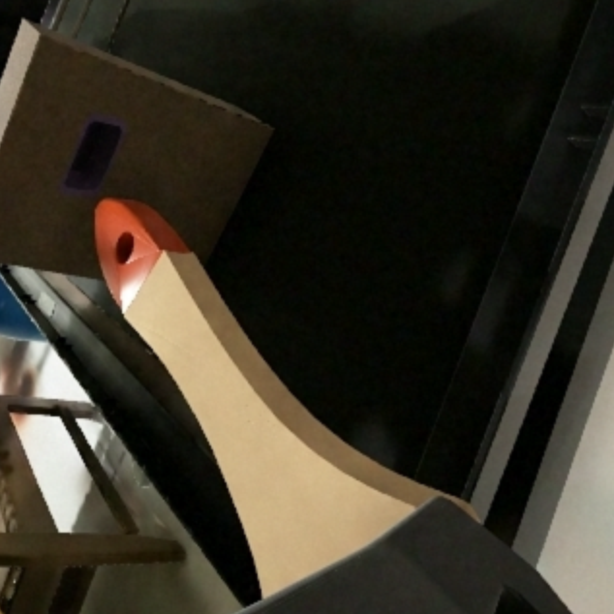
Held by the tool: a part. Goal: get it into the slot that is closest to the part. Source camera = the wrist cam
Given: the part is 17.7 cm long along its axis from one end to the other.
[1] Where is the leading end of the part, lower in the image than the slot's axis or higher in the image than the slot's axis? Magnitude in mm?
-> Lower, 7.4 mm

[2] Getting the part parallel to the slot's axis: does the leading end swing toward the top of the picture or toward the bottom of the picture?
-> Down

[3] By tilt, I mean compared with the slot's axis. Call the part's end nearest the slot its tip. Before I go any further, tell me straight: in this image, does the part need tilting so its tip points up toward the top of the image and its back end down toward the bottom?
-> No

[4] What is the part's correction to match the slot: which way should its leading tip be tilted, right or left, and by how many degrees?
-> Right, 3 degrees

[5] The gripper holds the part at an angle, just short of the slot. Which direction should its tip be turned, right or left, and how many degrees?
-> Right, 3 degrees
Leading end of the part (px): [108, 205]
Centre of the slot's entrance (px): [93, 157]
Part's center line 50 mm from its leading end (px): [185, 328]
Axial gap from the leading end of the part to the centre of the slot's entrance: 19.1 mm
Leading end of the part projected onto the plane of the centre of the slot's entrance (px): [90, 179]
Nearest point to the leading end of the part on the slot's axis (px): [112, 181]
